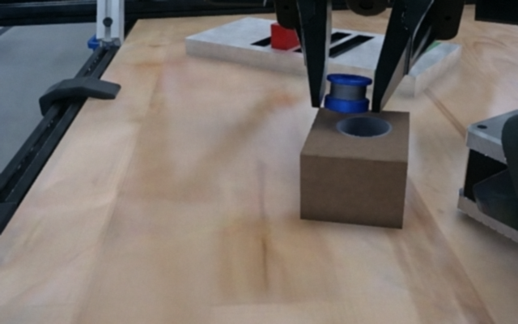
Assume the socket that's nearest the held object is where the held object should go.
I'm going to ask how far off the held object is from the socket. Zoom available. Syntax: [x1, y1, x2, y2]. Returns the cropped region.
[260, 30, 400, 170]
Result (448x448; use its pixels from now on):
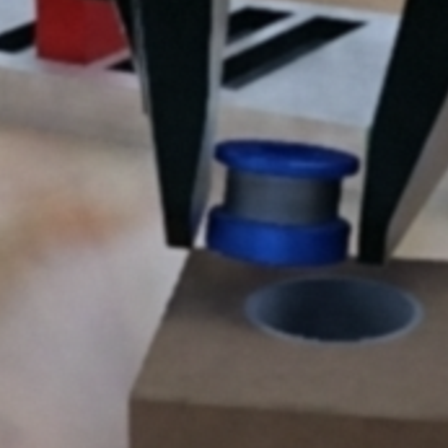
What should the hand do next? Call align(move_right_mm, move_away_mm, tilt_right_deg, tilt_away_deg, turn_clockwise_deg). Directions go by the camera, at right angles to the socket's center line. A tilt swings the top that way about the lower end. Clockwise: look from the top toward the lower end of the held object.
align(8.2, -2.4, -5, -10, 0)
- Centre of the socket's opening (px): [333, 308]
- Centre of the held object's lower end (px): [275, 251]
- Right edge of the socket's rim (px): [415, 311]
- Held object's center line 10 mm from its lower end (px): [284, 180]
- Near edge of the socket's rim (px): [332, 341]
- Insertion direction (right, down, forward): [0.03, 0.89, 0.45]
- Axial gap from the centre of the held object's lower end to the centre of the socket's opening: 7.4 mm
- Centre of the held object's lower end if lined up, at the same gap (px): [335, 259]
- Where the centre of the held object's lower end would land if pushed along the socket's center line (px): [273, 300]
